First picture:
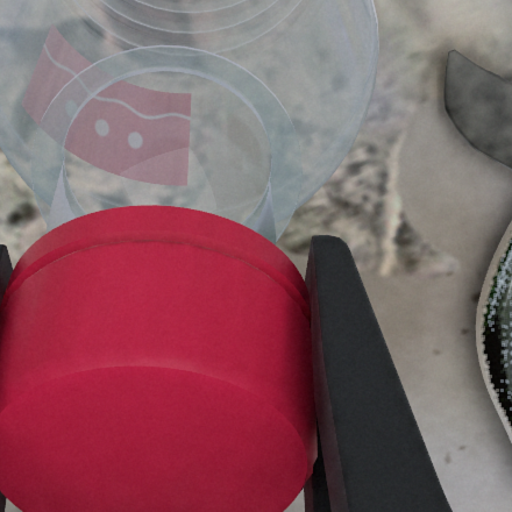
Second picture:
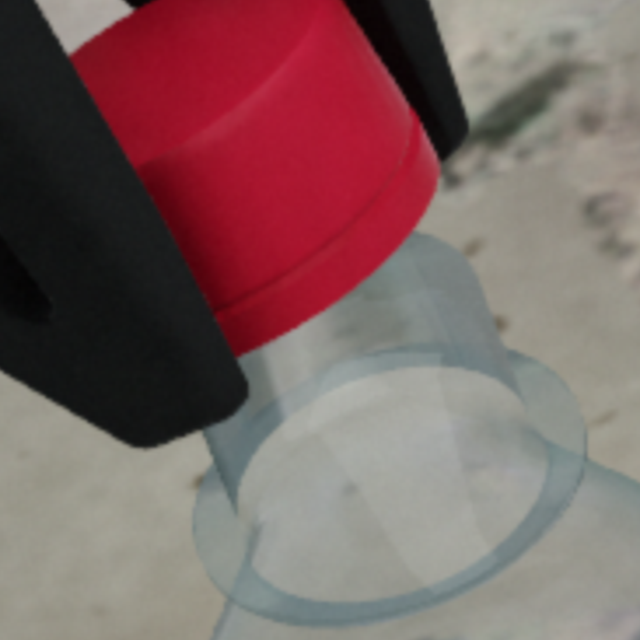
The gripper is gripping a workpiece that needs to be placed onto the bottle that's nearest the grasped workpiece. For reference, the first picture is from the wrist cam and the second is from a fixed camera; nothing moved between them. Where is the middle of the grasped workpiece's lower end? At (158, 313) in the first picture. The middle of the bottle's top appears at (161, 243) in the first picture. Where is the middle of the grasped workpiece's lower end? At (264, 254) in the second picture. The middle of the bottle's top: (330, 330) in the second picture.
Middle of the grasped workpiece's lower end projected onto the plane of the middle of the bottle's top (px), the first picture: (161, 275)
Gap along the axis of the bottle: 7.2 mm
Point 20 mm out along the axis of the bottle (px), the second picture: (255, 139)
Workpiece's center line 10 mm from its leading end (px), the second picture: (202, 155)
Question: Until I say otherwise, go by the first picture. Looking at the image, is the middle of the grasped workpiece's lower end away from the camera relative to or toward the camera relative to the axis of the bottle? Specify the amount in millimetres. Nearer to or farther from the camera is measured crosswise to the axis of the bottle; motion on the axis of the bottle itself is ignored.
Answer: Away, 4.0 mm
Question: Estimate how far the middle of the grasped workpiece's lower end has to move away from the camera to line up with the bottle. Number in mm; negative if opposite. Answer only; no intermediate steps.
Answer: -4.0
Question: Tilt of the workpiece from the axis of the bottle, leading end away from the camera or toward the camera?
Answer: Toward
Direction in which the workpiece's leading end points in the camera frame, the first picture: [0.02, -0.62, 0.79]
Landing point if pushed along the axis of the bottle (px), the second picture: (290, 322)
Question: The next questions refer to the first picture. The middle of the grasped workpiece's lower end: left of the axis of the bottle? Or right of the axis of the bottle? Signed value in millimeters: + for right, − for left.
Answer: 0.3
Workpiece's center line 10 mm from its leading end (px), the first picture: (152, 394)
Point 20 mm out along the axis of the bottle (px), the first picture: (151, 357)
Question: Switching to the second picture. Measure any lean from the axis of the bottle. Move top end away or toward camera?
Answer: toward
